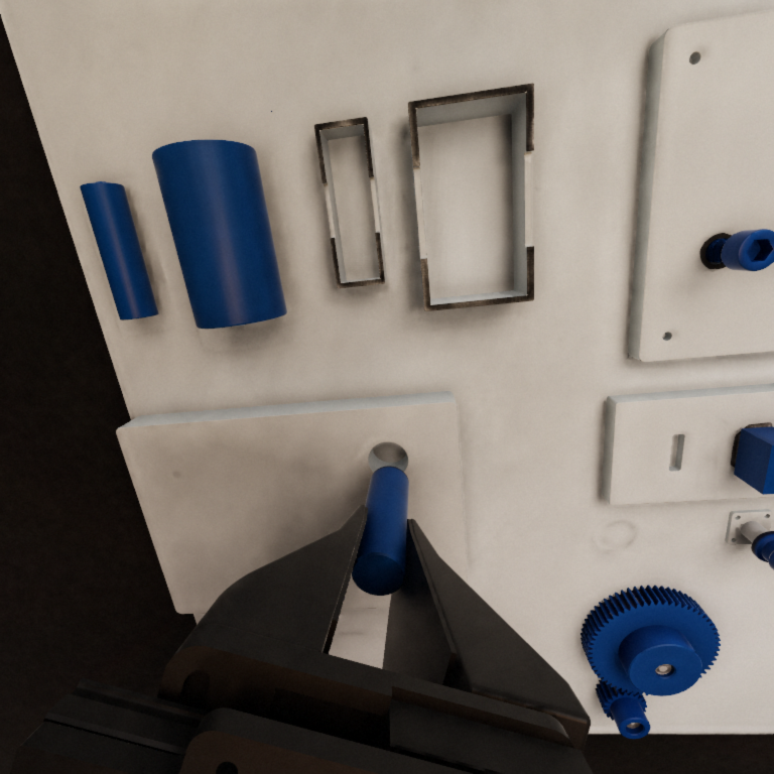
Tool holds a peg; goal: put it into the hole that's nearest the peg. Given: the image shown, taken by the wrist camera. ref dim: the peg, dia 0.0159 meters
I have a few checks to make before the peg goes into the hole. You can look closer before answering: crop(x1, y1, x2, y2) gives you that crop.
crop(280, 390, 490, 600)
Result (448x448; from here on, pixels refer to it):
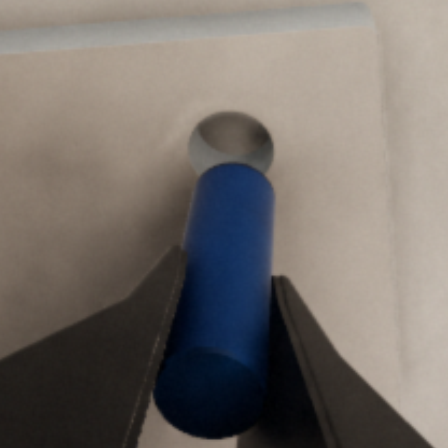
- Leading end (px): [234, 197]
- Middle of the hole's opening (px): [230, 150]
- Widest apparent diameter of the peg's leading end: 83 px
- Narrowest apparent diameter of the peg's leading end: 72 px
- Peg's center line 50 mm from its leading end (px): [209, 395]
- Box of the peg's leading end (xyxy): [192, 161, 275, 233]
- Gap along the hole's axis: 11.3 mm
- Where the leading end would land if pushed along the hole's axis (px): [237, 168]
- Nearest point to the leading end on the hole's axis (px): [226, 179]

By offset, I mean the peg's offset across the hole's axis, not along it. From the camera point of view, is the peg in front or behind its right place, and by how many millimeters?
Behind, 3.7 mm

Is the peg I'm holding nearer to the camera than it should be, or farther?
It's farther than it should be.

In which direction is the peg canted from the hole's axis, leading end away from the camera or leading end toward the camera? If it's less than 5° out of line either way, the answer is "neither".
neither
